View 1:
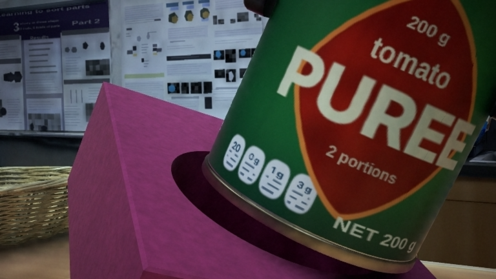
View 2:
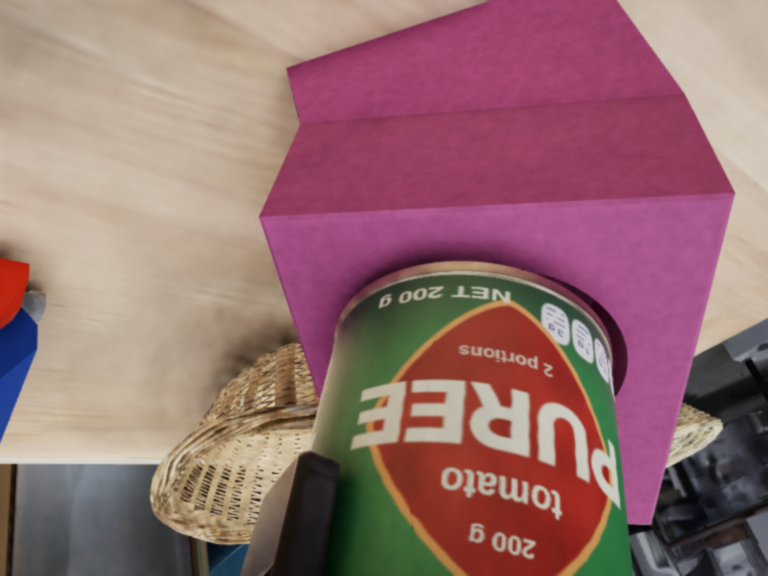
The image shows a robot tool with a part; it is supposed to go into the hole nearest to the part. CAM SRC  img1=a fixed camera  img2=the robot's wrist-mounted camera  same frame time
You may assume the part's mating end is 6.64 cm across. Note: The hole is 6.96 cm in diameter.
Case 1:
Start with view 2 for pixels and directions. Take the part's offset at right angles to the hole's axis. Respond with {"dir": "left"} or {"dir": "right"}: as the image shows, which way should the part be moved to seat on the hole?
{"dir": "right"}
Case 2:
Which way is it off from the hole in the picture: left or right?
Left
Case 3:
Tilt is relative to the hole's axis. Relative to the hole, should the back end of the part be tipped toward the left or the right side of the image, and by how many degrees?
Toward the right side, 2 degrees
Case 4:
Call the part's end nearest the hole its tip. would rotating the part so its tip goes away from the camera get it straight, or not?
yes
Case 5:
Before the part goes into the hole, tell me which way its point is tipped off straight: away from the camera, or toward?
Toward
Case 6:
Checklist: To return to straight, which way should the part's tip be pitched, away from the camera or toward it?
The tip should be pitched 5° away from the camera.
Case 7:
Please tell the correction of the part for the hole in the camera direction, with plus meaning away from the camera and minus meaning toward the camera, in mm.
+9.4 mm
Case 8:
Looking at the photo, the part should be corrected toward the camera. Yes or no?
No
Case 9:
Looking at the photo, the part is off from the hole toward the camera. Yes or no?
Yes
